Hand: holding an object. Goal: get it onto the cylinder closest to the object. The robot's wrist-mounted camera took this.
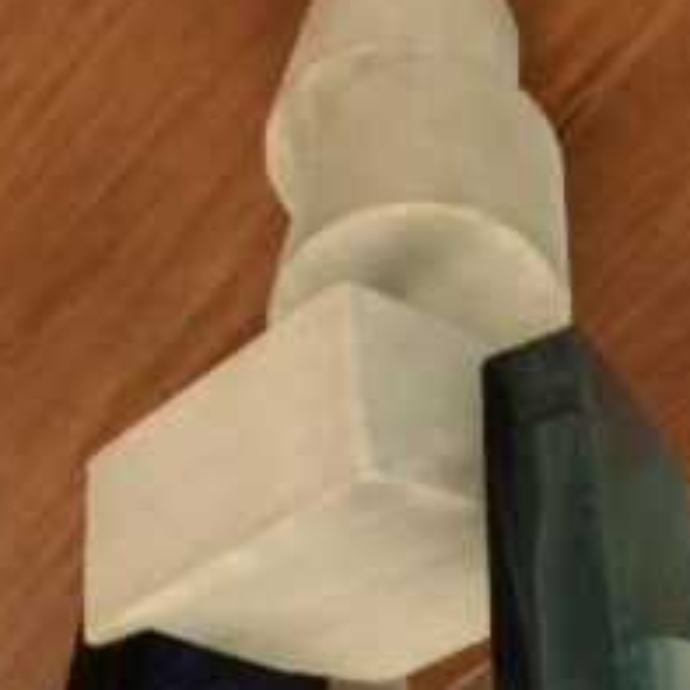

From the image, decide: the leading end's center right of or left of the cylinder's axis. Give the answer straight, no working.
Left

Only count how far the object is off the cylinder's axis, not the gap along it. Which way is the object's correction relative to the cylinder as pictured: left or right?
Right

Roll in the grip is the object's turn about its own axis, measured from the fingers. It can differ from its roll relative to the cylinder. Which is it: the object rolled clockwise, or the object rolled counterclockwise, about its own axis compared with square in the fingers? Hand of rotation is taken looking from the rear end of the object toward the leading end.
Counterclockwise

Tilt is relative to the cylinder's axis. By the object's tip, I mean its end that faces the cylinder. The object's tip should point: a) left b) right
b

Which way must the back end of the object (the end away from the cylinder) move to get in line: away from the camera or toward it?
Toward it

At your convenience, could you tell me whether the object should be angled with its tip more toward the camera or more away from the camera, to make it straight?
Away

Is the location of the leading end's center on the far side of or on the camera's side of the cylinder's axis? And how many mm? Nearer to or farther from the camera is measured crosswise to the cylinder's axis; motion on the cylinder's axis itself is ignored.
Camera's side, 5 mm
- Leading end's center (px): (357, 422)
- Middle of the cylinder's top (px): (420, 337)
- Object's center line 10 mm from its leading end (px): (369, 542)
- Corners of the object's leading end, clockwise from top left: (81, 458), (341, 270), (617, 389), (367, 527)
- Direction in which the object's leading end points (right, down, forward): [-0.17, -0.82, 0.54]

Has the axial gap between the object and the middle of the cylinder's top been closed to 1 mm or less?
No
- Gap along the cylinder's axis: 18 mm
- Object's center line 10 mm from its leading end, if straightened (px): (340, 518)
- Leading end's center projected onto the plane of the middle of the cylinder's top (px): (381, 285)
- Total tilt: 22.6 deg
